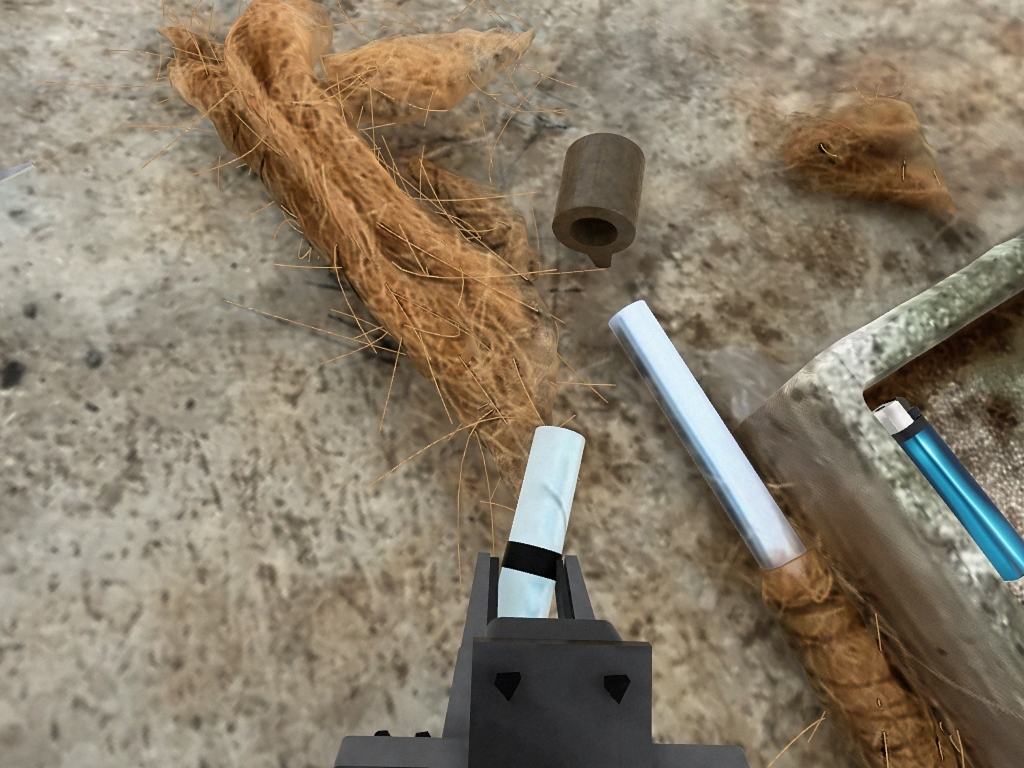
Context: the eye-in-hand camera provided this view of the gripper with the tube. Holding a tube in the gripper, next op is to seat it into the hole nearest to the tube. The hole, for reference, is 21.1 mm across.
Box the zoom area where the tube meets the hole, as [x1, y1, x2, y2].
[280, 120, 870, 710]
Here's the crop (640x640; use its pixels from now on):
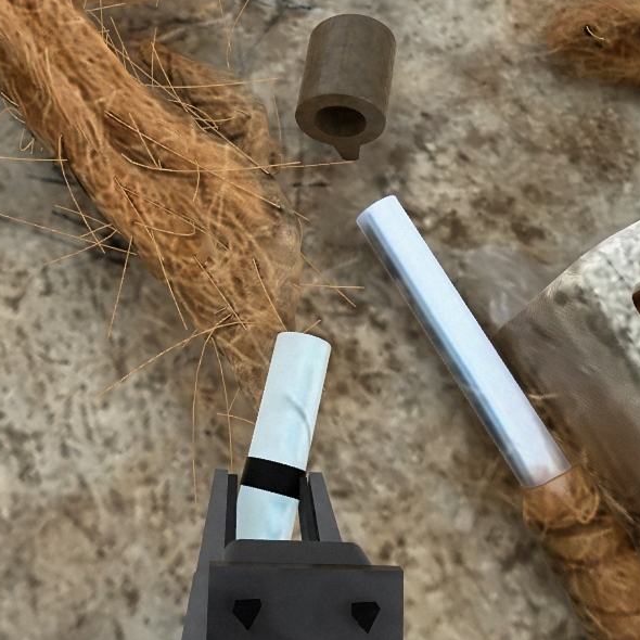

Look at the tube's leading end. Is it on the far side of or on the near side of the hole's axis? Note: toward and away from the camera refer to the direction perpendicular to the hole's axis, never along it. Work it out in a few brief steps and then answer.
Leading end at (304, 341), hole at (339, 122)
Gap along the axis ≈ 91.5 mm
Pushed straight in, it lands at (341, 116)
Its miss has a component of 5.8 px to the near side
Scale that way ≈ 1.49 px/mm
Offset = 5.8 / 1.49 = 3.9 mm
Answer: Near side

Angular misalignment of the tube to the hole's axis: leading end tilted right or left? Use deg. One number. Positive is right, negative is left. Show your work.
Leading end at (304, 341)
50 mm back along its center line: (270, 489)
If it were straight, that would be at (279, 491)
The difference has a component of 9.1 px left
At about 3.16 px/mm, that's 9.1 / 3.16 = 2.9 mm
Its back end leans asin(2.9 / 50) = 3° that way, so its leading end points right
Answer: 3

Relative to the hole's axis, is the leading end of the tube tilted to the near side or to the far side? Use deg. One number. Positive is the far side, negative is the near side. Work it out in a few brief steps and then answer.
If it were straight, the tube would be seen about 77° from end-on
It's seen about 74° from end-on
Its back end leans 77 - 74 = 3° to the near side, so its leading end points to the far side
Answer: 3
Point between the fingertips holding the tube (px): (267, 490)
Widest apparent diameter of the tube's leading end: 55 px
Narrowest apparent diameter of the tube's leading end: 15 px
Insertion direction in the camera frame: [0.18, -0.94, 0.30]
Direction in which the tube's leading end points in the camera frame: [0.24, -0.91, 0.34]
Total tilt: 4°
